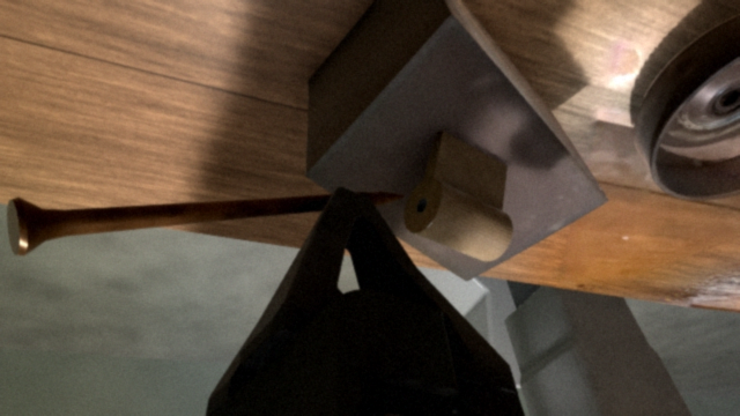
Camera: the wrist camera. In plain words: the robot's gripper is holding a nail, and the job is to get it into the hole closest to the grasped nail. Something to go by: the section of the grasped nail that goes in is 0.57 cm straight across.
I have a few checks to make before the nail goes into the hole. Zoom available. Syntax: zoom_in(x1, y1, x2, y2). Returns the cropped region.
zoom_in(340, 140, 460, 260)
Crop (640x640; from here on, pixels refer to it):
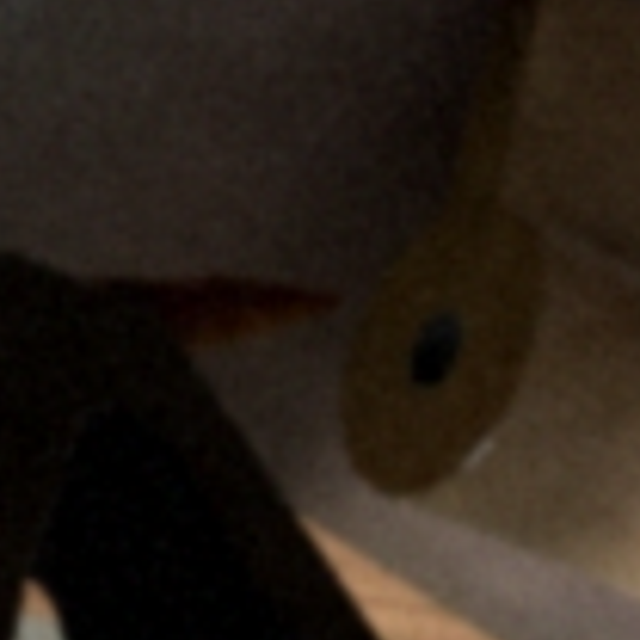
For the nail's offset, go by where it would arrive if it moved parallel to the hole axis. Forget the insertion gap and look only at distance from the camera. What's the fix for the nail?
Move it away from the camera.
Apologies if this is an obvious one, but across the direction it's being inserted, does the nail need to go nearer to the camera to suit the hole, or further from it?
further
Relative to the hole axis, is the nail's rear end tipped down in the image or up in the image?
Down
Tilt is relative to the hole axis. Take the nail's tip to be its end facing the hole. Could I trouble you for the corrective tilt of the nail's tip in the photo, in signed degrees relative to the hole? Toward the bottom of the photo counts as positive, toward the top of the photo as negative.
+17°
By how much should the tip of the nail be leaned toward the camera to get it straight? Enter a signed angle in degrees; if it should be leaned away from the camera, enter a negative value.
25°
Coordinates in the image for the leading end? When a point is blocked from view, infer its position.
[333, 301]
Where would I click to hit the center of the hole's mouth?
[435, 349]
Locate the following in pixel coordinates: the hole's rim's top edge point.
[452, 312]
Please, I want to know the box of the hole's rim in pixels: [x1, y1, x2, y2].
[410, 311, 461, 387]
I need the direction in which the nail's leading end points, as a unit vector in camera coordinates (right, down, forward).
[0.67, -0.07, 0.74]
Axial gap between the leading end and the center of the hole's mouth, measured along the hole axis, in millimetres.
12 mm
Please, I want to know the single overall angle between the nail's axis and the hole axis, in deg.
30
